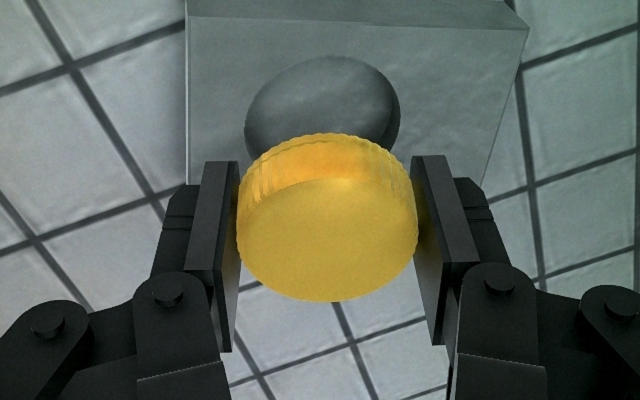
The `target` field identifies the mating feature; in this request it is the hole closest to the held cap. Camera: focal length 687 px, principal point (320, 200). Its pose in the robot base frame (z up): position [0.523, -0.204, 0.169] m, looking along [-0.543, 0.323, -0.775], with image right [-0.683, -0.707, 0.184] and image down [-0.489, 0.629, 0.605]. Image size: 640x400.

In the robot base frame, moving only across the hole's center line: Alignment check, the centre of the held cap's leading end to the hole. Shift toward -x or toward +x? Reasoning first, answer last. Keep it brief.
Move to the right ≈ 5.4 mm, along [-0.48, -0.88, 0.00]
Move further from the camera ≈ 1.5 mm, along [-0.88, 0.48, 0.00]
x: 5.4 × -0.48 + 1.5 × -0.88 = -3.9 mm
Answer: -x

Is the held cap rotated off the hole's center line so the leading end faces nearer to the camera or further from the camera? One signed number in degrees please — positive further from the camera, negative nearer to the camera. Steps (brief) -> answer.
Leading end at (325, 203)
10 mm back along its center line: (327, 234)
If it were straight, that would be at (334, 231)
The difference has a component of 0.8 px further from the camera
At about 3.46 px/mm, that's 0.8 / 3.46 = 0.2 mm
Its back end leans asin(0.2 / 10) = 1° that way, so its leading end points nearer to the camera
Answer: -1

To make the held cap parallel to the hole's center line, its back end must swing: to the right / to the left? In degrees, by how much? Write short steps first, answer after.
Leading end at (325, 203)
10 mm back along its center line: (327, 234)
If it were straight, that would be at (334, 231)
The difference has a component of 7.3 px to the left
At about 4.66 px/mm, that's 7.3 / 4.66 = 1.6 mm
Its back end leans asin(1.6 / 10) = 9° that way, so its leading end points to the right
Answer: right, 9°

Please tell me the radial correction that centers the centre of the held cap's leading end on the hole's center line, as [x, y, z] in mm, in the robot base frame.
[-3.9, -4.0, 0.0]

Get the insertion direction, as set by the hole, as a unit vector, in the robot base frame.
[0.00, 0.00, -1.00]

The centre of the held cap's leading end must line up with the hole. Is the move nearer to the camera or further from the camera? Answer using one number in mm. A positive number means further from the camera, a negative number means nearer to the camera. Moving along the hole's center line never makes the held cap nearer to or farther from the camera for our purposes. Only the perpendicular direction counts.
1.5

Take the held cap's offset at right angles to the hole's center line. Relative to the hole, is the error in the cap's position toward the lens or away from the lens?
Toward the lens
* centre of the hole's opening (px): (323, 128)
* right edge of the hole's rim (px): (399, 102)
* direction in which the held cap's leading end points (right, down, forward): [-0.04, -0.66, 0.75]
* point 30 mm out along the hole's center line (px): (348, 197)
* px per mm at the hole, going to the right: 3.8
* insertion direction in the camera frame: [-0.18, -0.61, 0.77]
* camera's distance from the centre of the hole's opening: 18.1 cm
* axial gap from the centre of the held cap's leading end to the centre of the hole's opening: 31.2 mm
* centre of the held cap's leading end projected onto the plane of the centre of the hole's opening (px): (302, 130)
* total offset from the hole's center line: 5.6 mm
